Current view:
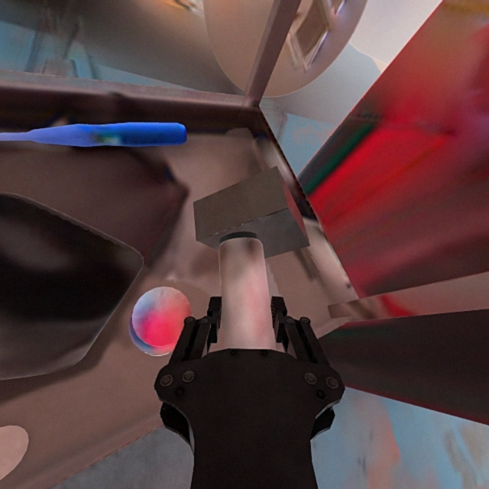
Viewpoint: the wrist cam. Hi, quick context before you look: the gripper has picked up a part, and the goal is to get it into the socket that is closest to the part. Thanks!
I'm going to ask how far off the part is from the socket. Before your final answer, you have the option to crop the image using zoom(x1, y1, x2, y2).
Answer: zoom(150, 140, 360, 350)
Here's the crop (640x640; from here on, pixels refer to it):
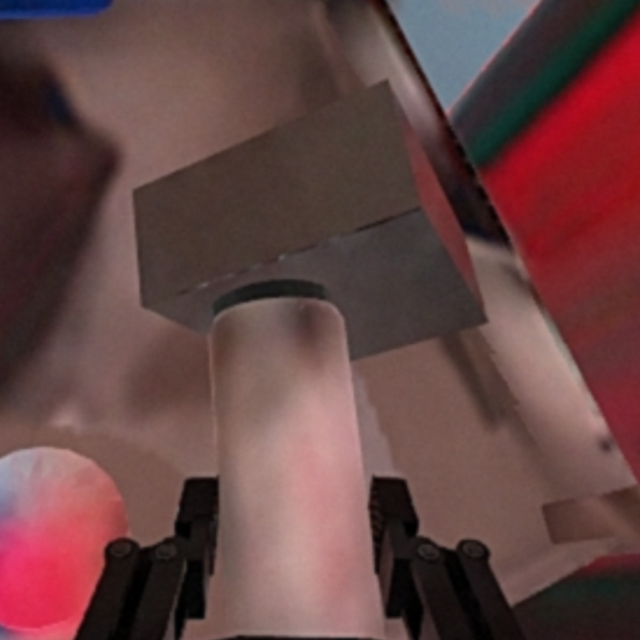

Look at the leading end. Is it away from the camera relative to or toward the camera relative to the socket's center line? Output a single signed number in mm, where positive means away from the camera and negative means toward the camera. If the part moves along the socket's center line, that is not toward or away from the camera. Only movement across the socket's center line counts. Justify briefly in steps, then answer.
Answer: Leading end at x=275, y=317, socket at x=270, y=306
Gap along the axis ≈ 12.9 mm
Pushed straight in, it lands at x=269, y=277
Its miss has a component of 28.7 px toward the camera
Scale that way ≈ 1.28 px/mm
Offset = 28.7 / 1.28 = 22.4 mm
Answer: -22.4

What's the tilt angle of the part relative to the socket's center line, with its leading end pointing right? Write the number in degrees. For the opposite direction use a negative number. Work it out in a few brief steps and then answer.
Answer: Leading end at x=275, y=317
50 mm back along its center line: x=292, y=495
If it were straight, that would be at x=303, y=493
The difference has a component of 10.7 px left
At about 3.78 px/mm, that's 10.7 / 3.78 = 2.8 mm
Its tail end leans asin(2.8 / 50) = 3° that way, so its leading end points right
Answer: 3

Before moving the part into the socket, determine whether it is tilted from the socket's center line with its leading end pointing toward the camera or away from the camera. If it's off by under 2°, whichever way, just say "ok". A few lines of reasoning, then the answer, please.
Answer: If it were straight, the part would be seen about 69° from end-on
It's seen about 73° from end-on
Its tail end leans 73 - 69 = 4° away from the camera, so its leading end points toward the camera
Answer: toward
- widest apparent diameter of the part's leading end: 127 px
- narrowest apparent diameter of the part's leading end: 37 px
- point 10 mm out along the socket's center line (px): x=275, y=334
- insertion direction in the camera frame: [-0.15, -0.92, 0.36]
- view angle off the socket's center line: 68°
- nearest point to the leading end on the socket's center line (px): x=276, y=342
